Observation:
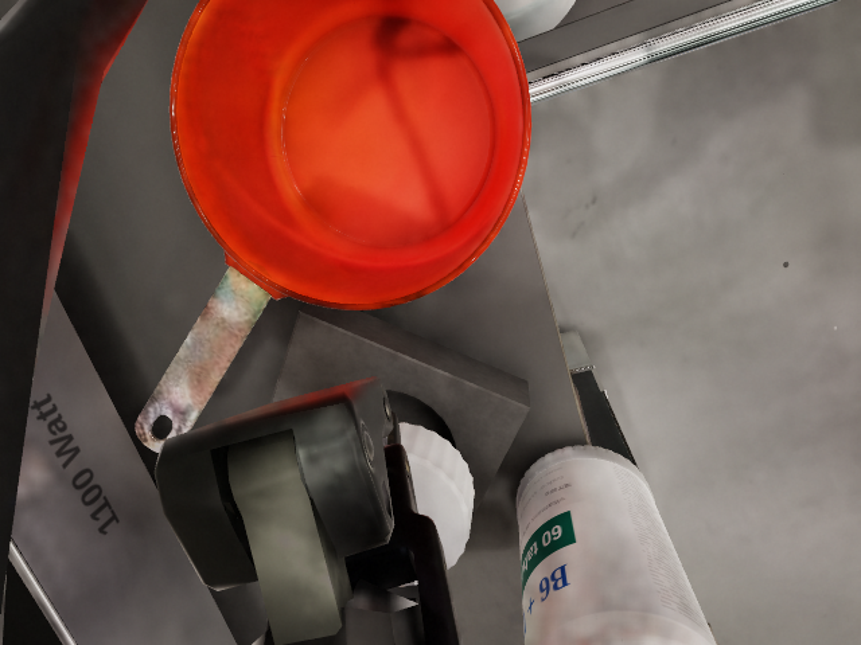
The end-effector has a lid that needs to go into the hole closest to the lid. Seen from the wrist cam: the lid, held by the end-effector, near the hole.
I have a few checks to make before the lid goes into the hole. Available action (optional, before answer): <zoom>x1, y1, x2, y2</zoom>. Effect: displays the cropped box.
<zoom>320, 350, 610, 640</zoom>
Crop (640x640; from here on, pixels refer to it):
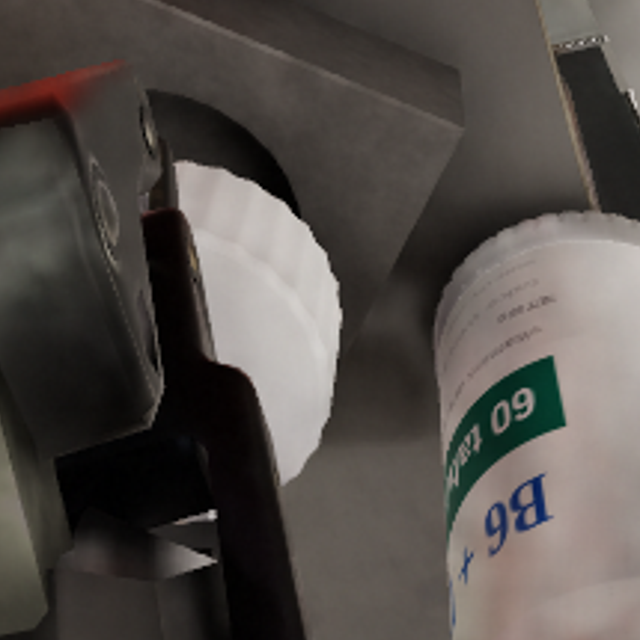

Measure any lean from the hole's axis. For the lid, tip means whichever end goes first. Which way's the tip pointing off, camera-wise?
Away from the camera.

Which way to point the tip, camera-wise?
Toward the camera.

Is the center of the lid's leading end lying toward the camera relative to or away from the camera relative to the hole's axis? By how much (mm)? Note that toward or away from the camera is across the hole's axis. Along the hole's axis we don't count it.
Away, 3.4 mm

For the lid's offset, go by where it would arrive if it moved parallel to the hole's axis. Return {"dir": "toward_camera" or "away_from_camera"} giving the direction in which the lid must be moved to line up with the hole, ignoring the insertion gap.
{"dir": "toward_camera"}
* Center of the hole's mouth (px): [147, 230]
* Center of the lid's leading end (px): [179, 307]
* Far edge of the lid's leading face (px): [134, 434]
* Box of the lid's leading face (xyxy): [22, 159, 341, 444]
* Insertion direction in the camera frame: [0.13, -0.31, 0.94]
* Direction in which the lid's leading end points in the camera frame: [0.12, -0.26, 0.96]
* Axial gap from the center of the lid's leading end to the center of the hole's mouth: 12.0 mm
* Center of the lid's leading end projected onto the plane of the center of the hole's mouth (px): [192, 263]
